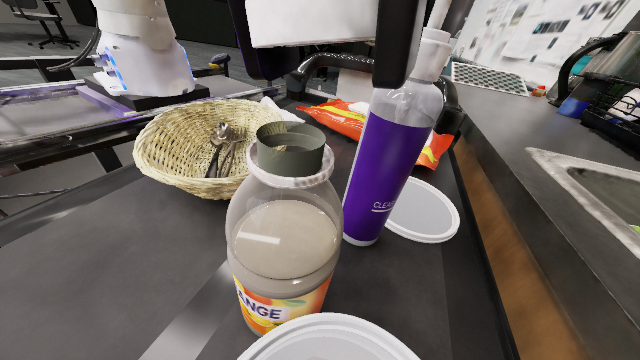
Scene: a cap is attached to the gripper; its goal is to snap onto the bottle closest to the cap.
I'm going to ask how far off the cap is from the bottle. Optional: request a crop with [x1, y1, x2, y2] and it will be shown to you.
[150, 0, 450, 300]
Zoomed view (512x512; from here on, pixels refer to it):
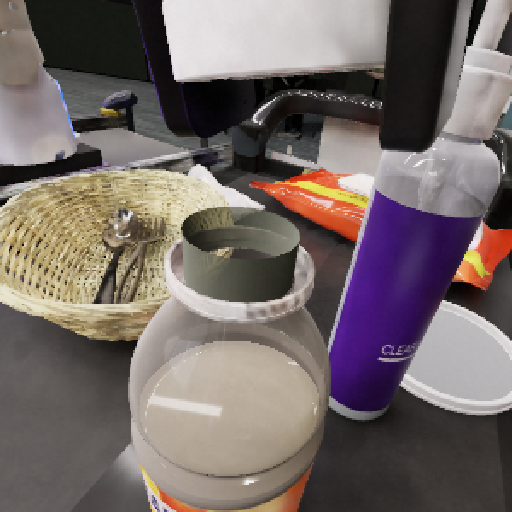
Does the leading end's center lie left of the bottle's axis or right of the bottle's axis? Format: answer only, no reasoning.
right
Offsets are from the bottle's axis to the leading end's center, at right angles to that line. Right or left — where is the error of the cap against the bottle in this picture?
Right
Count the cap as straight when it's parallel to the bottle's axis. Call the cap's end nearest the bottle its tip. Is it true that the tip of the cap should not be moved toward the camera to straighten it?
Yes
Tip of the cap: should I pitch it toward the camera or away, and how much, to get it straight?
Away, 5°
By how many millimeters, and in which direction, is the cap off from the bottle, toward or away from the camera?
7.4 mm toward the camera
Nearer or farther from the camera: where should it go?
farther
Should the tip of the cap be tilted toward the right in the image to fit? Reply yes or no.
no
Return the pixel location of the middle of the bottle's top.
[243, 258]
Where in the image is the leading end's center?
[290, 74]
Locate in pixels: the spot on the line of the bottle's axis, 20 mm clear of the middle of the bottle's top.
[248, 171]
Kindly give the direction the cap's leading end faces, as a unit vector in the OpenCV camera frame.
[0.06, 0.83, 0.55]
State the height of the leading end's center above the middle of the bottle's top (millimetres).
37.4 mm
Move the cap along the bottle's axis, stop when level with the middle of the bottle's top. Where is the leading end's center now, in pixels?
[268, 278]
